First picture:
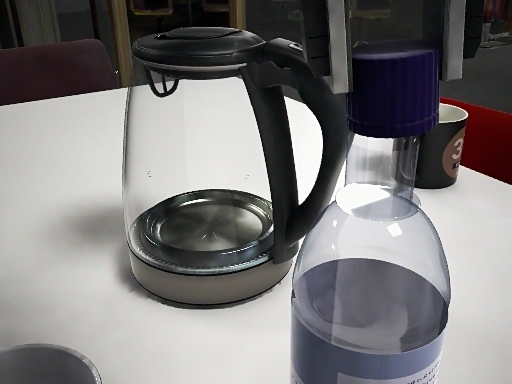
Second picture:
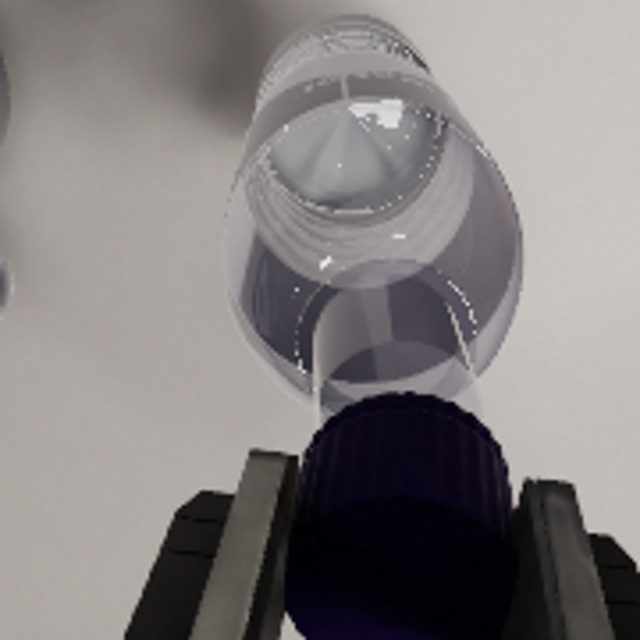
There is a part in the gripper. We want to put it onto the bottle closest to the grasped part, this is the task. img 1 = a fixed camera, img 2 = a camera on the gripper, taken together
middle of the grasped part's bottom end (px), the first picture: (391, 123)
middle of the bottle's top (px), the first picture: (377, 198)
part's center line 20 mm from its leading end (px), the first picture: (391, 63)
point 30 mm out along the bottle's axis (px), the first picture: (384, 120)
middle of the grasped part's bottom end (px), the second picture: (403, 480)
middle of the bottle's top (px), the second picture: (387, 348)
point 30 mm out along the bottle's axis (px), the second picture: (403, 441)
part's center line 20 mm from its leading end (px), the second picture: (400, 569)
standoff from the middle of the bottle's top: 0.0308 m
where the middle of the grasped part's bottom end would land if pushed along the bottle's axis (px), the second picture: (387, 380)
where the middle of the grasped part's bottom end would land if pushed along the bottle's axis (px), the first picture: (383, 205)
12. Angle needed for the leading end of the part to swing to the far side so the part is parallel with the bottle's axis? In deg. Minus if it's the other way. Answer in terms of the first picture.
-1.7
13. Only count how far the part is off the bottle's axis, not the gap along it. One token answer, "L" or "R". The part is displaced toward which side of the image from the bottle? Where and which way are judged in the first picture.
R
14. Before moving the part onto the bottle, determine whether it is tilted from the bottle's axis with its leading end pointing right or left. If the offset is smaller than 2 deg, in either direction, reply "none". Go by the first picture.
right
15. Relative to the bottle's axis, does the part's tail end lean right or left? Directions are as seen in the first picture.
left
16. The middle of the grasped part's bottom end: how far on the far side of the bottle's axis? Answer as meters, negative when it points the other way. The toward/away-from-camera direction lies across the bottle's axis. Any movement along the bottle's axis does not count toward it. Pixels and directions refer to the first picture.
-0.0056
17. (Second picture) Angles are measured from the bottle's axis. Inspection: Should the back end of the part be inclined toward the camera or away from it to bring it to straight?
The back end should be inclined 1.6° away from the camera.
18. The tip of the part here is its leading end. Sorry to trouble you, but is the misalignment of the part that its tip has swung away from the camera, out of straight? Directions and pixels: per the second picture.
Yes
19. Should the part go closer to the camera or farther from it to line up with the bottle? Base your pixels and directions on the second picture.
Closer
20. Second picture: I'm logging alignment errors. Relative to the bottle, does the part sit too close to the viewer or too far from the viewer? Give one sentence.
It sits too far from the viewer.
